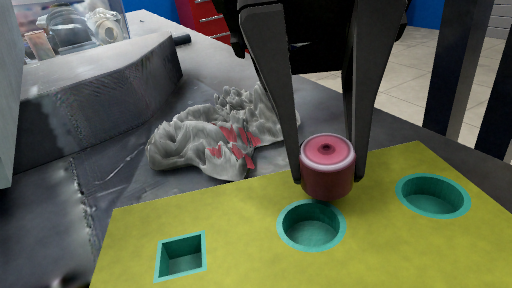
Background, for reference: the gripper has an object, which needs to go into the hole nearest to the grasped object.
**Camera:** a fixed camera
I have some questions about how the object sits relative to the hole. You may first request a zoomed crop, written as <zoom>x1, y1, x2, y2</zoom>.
<zoom>250, 120, 410, 280</zoom>
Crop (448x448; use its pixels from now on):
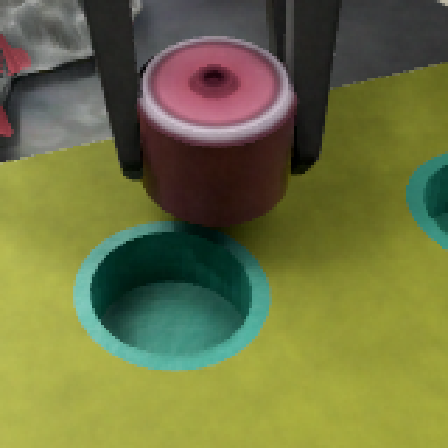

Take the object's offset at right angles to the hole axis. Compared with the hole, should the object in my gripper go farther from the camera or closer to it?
It should go closer to the camera.

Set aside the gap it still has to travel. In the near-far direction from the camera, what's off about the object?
It's too far from the camera.

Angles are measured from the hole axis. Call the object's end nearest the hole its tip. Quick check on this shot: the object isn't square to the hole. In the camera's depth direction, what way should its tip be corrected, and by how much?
Toward the camera, 8°

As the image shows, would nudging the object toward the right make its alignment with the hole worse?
Yes

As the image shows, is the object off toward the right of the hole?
Yes
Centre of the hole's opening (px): (169, 289)
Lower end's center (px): (213, 167)
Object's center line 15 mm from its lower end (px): (213, 104)
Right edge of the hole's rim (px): (252, 290)
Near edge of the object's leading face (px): (217, 226)
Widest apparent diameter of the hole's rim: 162 px
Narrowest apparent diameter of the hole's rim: 122 px
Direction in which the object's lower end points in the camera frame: [0.14, 0.76, 0.64]
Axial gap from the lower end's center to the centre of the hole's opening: 12 mm
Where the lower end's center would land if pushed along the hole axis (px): (214, 218)
